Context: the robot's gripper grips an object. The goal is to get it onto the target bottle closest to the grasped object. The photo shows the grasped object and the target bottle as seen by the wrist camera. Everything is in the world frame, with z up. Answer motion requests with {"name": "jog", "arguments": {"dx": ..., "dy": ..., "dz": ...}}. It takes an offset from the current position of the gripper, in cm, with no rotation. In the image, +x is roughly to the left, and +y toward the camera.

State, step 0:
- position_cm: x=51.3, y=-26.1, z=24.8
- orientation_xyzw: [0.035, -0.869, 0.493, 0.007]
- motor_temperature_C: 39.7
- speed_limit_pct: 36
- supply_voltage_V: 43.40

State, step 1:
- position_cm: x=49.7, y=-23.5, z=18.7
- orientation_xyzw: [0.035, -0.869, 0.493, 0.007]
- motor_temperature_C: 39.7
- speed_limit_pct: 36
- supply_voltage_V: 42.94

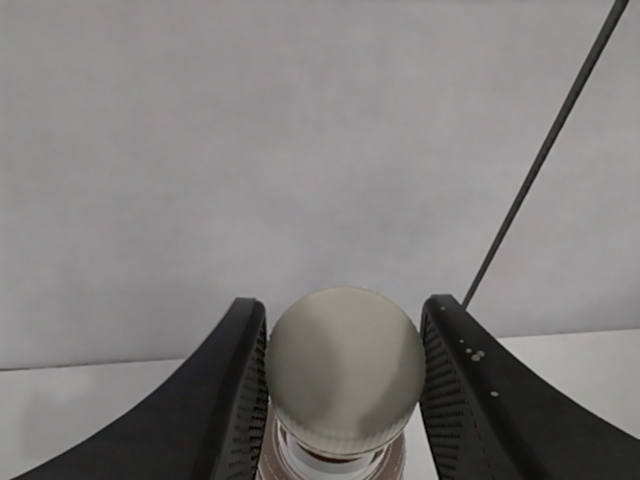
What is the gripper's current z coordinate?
18.7

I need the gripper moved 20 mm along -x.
{"name": "jog", "arguments": {"dx": -2.0, "dy": 0.0, "dz": 0.0}}
